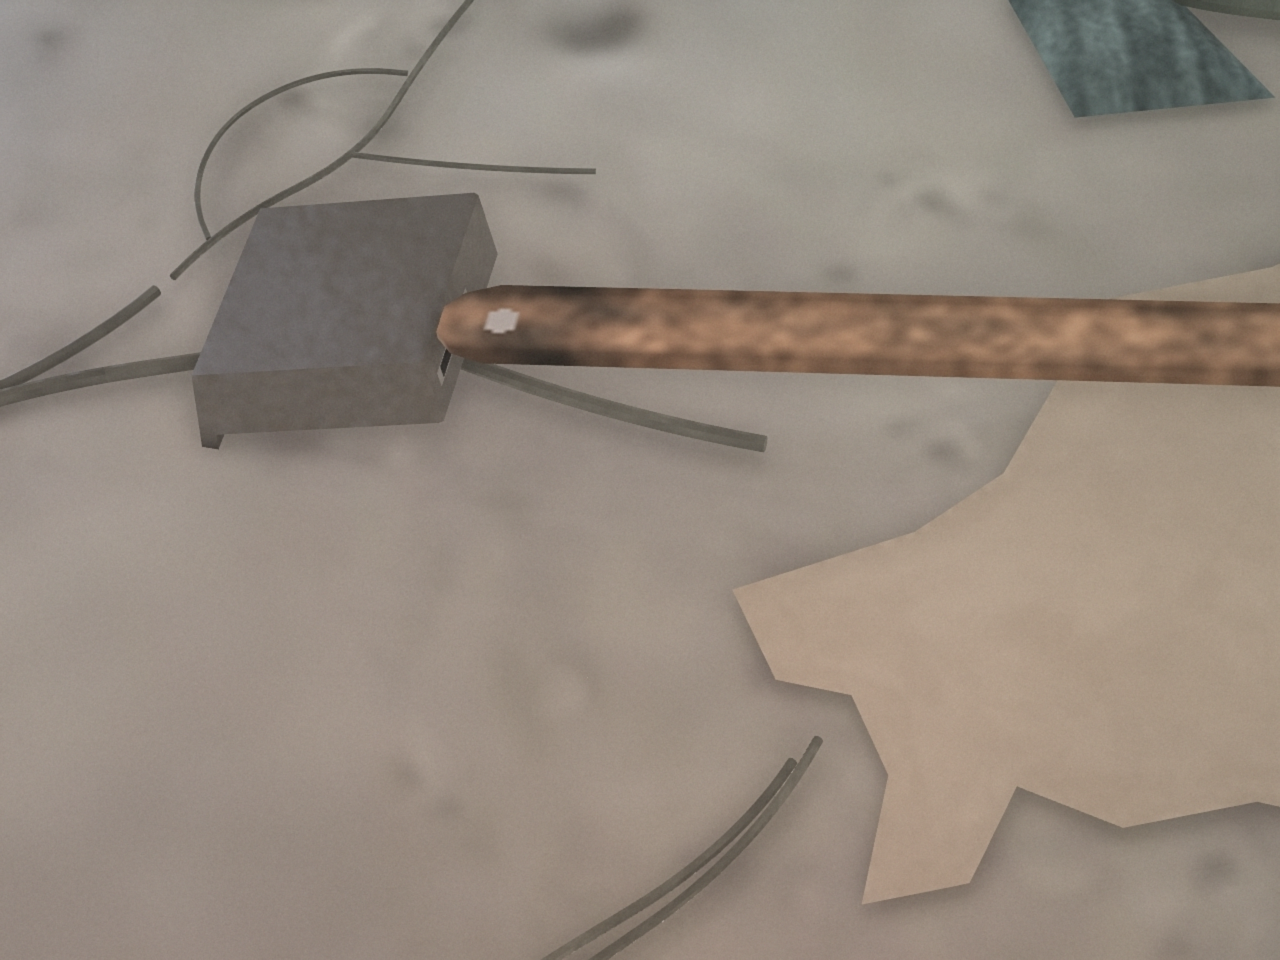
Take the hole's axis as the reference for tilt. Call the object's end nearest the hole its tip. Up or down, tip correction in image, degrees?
Down 5°
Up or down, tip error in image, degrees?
Up 5°
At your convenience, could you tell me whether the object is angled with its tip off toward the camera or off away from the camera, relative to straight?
Toward
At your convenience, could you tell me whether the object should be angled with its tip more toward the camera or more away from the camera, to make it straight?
Away
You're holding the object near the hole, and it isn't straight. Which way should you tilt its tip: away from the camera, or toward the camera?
away
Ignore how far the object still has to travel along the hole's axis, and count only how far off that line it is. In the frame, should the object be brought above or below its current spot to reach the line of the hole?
Below
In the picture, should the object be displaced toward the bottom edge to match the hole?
Yes
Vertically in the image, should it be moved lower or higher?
Lower
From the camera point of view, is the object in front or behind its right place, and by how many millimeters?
In front, 9.8 mm
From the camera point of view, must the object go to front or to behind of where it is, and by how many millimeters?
To behind, 9.8 mm
